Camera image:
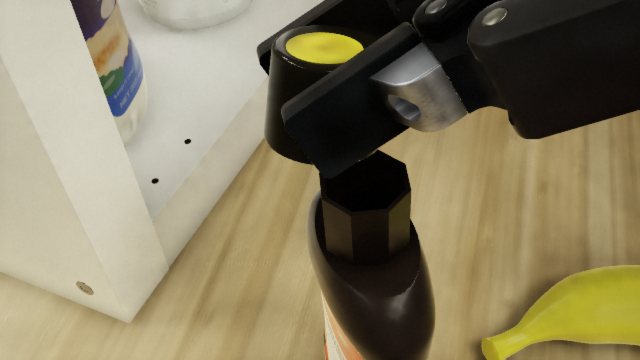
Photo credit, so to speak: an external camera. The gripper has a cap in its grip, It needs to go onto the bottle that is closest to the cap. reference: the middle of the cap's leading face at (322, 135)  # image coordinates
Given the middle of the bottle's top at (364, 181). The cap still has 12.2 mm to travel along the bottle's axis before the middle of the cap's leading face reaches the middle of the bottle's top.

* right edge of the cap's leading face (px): (381, 137)
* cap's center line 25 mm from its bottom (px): (327, 49)
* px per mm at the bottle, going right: 3.6
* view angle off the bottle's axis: 44°
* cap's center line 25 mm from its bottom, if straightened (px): (316, 60)
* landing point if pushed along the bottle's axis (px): (325, 166)

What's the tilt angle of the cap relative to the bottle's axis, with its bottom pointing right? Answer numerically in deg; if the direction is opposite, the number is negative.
-7

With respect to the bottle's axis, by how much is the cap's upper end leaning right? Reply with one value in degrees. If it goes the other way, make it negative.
7

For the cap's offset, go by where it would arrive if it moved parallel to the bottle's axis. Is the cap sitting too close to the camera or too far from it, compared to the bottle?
Too far

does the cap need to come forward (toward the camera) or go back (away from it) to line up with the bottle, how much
forward, 6.6 mm

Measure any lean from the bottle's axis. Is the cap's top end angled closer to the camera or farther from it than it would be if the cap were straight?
It's angled farther from the camera.

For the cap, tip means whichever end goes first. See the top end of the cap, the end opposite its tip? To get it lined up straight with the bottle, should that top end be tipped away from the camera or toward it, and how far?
Toward the camera, 13 degrees.
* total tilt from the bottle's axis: 14°
